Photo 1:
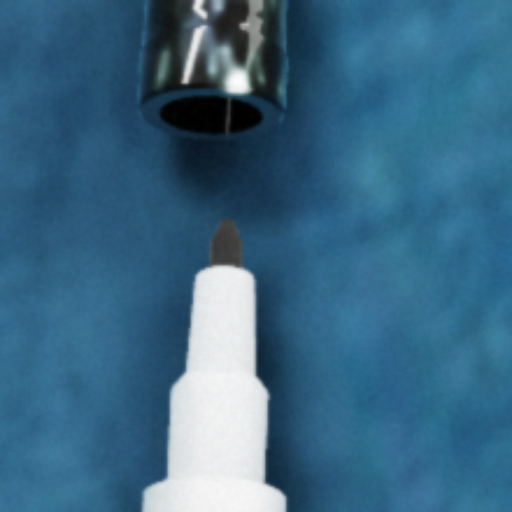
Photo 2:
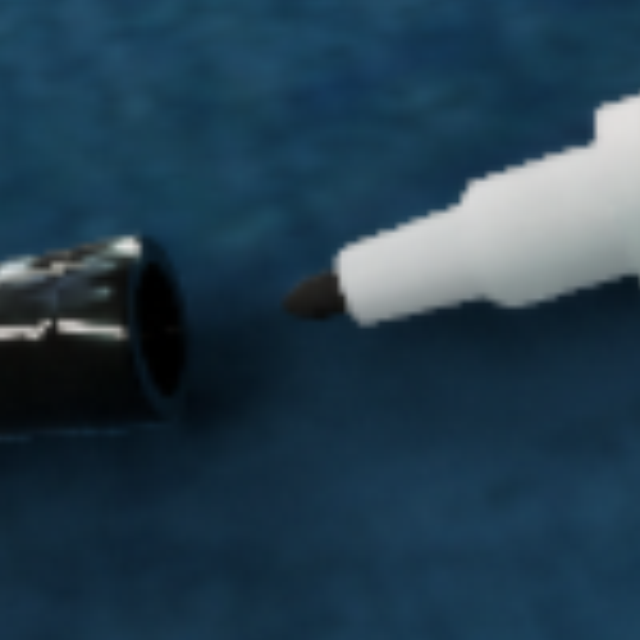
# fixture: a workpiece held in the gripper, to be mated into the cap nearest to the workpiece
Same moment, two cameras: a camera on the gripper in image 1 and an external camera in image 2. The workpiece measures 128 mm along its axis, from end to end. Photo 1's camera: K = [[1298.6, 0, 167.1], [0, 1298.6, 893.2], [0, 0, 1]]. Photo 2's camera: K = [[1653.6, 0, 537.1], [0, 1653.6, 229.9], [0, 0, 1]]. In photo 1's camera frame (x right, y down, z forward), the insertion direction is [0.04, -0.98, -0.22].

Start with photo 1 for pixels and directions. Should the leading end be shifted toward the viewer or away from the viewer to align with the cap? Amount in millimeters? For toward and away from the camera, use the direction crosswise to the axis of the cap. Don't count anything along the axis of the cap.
2 mm toward

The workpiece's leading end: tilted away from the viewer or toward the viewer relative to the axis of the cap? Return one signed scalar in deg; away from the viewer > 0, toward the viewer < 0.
11
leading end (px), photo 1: [227, 222]
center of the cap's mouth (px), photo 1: [210, 115]
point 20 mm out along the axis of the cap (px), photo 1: [201, 307]
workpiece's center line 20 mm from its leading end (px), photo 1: [219, 397]
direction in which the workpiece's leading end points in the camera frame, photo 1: [0.05, -1.00, -0.02]
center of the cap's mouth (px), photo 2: [160, 329]
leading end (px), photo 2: [286, 307]
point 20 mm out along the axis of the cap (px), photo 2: [388, 296]
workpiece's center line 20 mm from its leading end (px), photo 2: [499, 242]
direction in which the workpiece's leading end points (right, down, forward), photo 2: [-0.93, 0.28, 0.22]
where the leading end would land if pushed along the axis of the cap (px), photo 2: [171, 323]
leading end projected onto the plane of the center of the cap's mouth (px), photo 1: [232, 123]

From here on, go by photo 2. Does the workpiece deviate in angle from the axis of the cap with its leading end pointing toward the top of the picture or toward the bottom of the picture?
down

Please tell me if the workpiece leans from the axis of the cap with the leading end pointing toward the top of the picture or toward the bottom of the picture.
down

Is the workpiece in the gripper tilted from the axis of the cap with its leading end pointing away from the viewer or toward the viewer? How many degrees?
8° away

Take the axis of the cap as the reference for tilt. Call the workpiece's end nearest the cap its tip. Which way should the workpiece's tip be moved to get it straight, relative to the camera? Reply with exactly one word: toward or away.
toward
